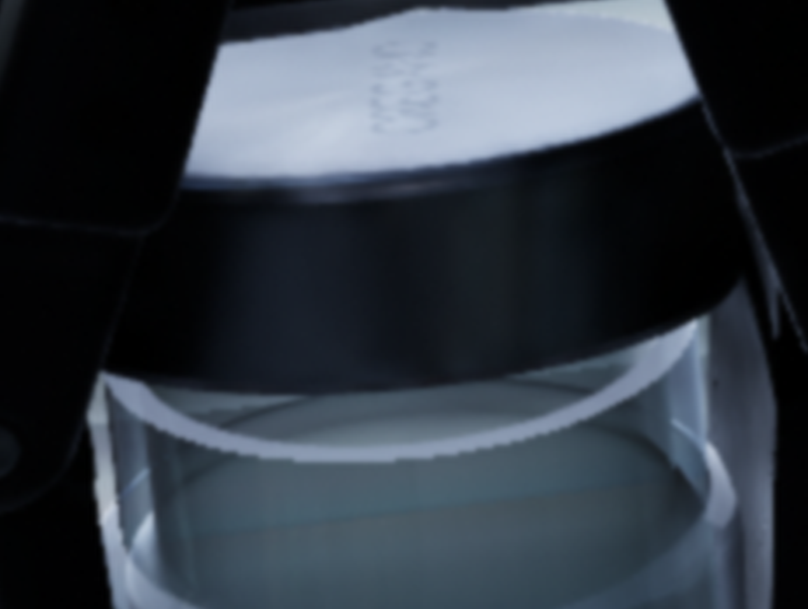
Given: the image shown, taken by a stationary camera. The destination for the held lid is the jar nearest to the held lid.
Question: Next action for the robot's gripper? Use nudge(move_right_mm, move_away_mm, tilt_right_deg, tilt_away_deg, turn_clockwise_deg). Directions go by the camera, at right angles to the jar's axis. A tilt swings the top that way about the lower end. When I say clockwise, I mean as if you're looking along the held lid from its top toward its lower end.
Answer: nudge(-0.1, 3.5, 0, -9, 0)
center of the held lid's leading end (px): (397, 297)
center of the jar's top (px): (399, 332)
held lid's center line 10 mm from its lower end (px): (383, 145)
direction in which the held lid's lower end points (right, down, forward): [0.08, 0.96, 0.28]
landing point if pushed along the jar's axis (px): (402, 354)
